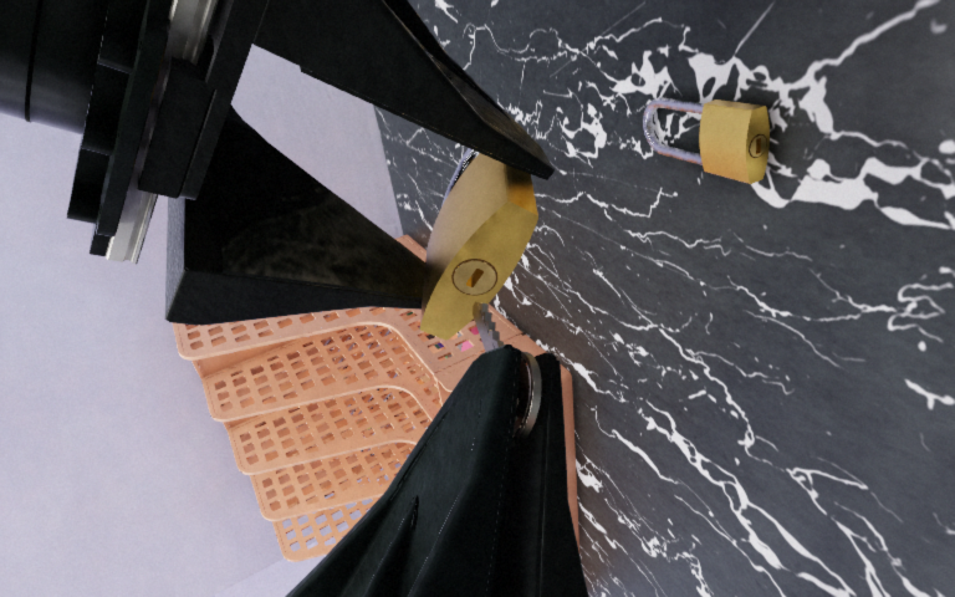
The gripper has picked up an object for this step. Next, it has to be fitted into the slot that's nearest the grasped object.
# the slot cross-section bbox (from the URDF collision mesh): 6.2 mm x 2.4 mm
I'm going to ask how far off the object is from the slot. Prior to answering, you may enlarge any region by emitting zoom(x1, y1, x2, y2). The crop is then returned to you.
zoom(390, 240, 540, 390)
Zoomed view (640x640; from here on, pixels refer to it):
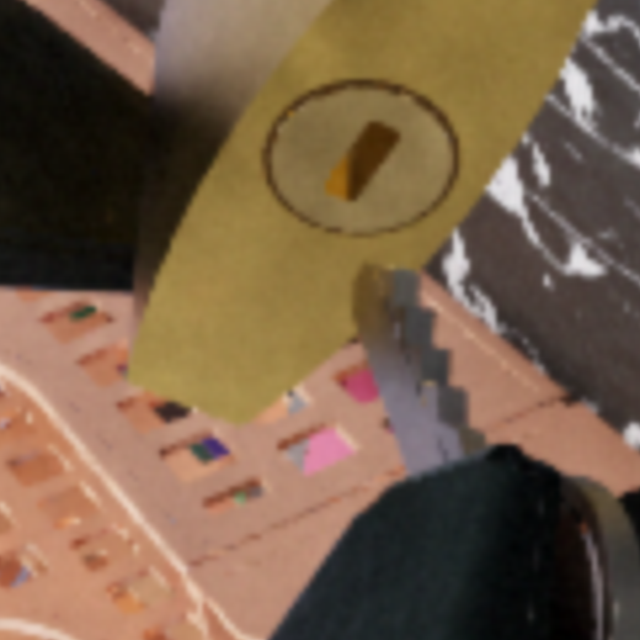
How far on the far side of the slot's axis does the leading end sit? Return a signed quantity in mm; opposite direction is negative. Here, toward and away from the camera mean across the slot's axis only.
-0.5
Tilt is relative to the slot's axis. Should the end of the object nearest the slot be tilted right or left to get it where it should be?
right
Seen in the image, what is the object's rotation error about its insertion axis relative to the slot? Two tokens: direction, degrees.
anticlockwise 10
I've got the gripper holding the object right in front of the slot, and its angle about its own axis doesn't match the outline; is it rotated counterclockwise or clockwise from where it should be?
It's rotated 10° counterclockwise from where it should be.
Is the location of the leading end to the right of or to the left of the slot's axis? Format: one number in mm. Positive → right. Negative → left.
+0.3
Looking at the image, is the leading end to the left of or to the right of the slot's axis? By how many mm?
right, 0.3 mm
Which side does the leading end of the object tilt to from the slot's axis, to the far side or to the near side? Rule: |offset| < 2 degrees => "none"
far side
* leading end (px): (370, 275)
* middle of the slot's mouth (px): (361, 162)
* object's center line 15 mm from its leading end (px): (433, 438)
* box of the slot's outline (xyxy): [319, 117, 404, 204]
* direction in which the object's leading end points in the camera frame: [-0.22, -0.56, 0.80]
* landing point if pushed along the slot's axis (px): (366, 155)
